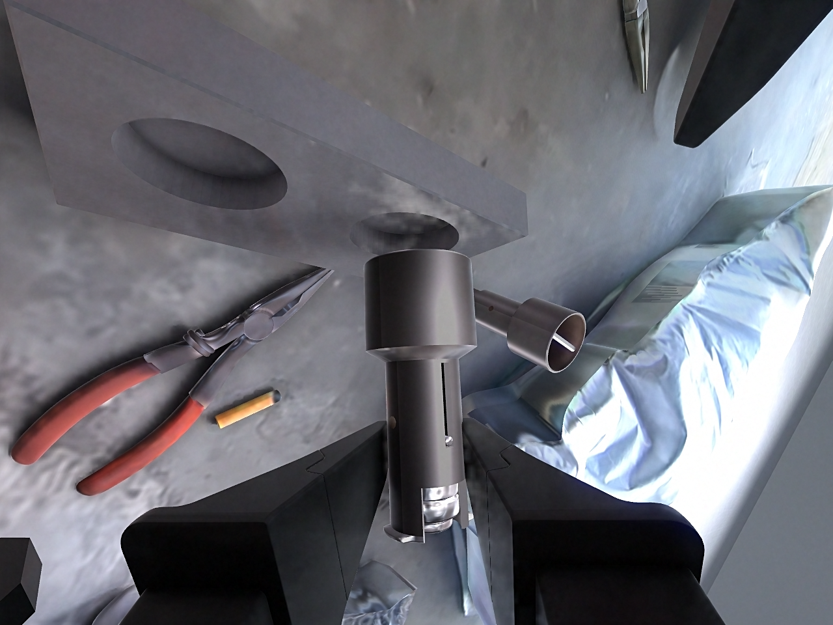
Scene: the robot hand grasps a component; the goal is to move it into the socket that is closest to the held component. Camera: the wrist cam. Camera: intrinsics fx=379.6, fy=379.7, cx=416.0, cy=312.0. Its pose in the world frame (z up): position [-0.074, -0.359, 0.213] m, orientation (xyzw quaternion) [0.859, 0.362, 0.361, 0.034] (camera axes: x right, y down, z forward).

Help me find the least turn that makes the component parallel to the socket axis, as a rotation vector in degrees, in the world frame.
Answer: [1, -2, -5]

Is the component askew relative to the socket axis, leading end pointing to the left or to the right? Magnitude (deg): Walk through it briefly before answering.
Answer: Leading end at (417, 265)
50 mm back along its center line: (424, 406)
If it were straight, that would be at (415, 406)
The difference has a component of 9.0 px to the right
At about 2.94 px/mm, that's 9.0 / 2.94 = 3.1 mm
Its rear end leans asin(3.1 / 50) = 4° that way, so its leading end points to the left
=> Left, 4 degrees

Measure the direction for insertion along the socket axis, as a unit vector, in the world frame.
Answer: [-0.43, 0.77, -0.47]

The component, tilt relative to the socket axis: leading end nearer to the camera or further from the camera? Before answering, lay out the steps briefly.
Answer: If it were straight, the component would be seen about 70° from end-on
It's seen about 74° from end-on
Its rear end leans 74 - 70 = 4° further from the camera, so its leading end points nearer to the camera
=> Nearer

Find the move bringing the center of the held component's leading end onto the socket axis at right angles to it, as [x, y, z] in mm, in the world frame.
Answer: [-2.4, -3.2, -3.0]

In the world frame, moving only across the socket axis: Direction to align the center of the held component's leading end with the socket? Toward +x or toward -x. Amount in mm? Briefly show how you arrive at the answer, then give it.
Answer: Move to the right ≈ -5.0 mm, along [0.50, 0.64, 0.59]
Move further from the camera ≈ 0.1 mm, along [0.75, 0.02, -0.66]
x: -5.0 × 0.5 + 0.1 × 0.75 = -2.4 mm
=> -x, 2.4 mm

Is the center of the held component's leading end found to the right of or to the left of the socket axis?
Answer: Right
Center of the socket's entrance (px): (404, 238)
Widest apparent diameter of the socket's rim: 110 px
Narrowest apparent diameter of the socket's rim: 46 px
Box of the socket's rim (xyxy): [349, 212, 459, 258]
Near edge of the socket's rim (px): (403, 212)
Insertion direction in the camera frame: [0.01, -0.97, 0.22]
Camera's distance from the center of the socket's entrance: 14.3 cm
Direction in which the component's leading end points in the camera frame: [-0.05, -0.99, 0.16]
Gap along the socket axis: 10.5 mm
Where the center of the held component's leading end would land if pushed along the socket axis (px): (417, 238)
